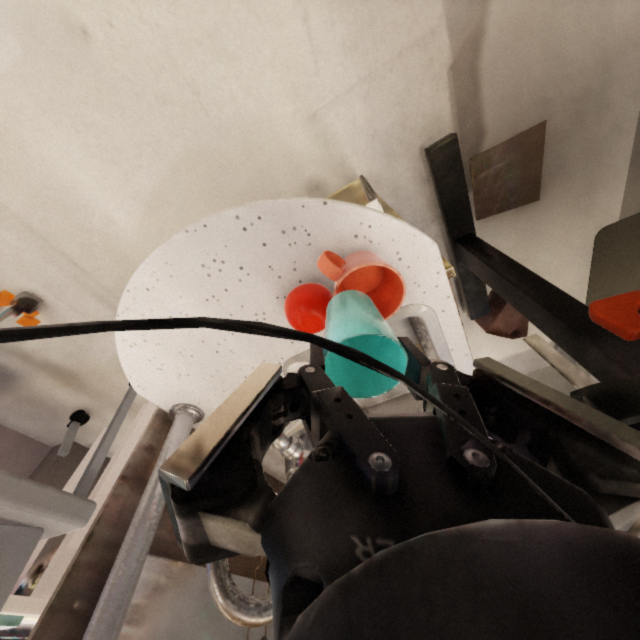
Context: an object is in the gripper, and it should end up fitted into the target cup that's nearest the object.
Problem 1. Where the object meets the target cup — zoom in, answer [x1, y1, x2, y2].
[250, 230, 450, 430]
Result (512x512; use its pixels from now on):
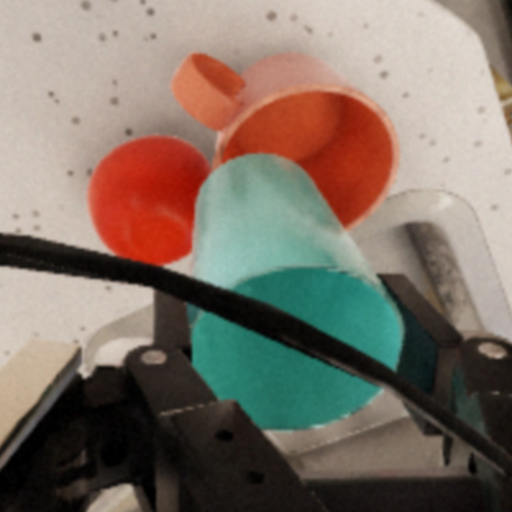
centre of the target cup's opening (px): (305, 172)
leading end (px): (256, 207)
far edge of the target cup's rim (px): (322, 237)
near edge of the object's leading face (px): (239, 154)
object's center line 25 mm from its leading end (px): (267, 253)
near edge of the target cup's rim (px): (286, 96)
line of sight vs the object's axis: 31°
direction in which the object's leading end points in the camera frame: [-0.02, -0.53, 0.85]
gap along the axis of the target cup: 11 mm
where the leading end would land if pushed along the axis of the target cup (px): (251, 187)
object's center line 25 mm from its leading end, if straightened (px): (267, 259)

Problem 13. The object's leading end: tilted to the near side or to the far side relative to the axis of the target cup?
far side

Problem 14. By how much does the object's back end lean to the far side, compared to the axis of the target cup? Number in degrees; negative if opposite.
-5
